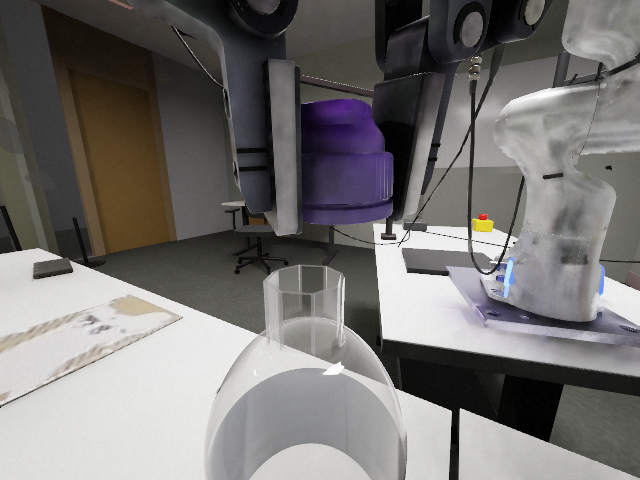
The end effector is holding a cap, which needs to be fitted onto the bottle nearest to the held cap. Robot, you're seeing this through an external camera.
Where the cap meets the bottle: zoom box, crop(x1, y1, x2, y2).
crop(190, 40, 490, 340)
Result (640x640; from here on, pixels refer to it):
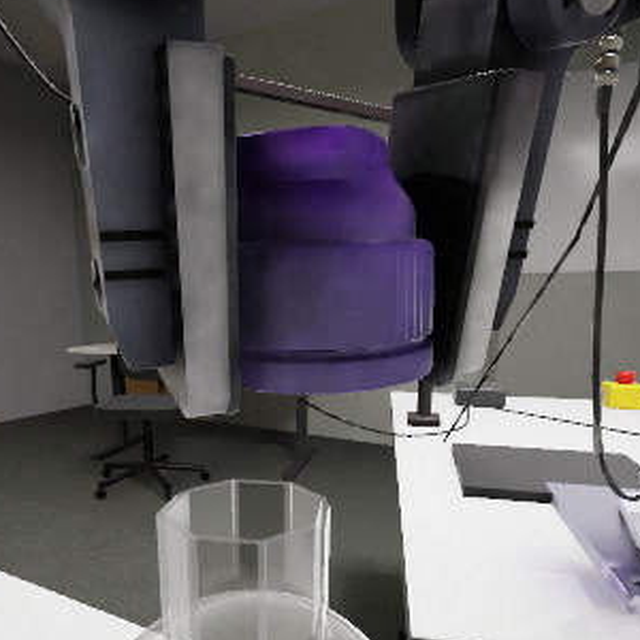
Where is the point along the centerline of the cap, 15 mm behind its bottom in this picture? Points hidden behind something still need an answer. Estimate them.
[314, 257]
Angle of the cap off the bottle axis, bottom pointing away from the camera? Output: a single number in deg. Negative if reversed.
5
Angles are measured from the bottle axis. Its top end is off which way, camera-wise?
Toward the camera.
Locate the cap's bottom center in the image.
[315, 367]
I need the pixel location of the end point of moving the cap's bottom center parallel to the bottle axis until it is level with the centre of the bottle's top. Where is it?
[312, 507]
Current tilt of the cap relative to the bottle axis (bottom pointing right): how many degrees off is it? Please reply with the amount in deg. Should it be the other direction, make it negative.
2
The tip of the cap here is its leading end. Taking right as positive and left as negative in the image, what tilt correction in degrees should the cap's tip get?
-2°
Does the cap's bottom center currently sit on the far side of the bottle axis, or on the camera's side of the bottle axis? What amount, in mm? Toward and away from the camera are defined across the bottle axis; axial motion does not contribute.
0.4 mm to the camera's side
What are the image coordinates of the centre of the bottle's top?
[244, 506]
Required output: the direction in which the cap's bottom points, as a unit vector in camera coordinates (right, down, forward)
[0.04, 0.95, 0.32]
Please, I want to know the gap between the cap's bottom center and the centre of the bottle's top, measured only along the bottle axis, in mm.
21.6
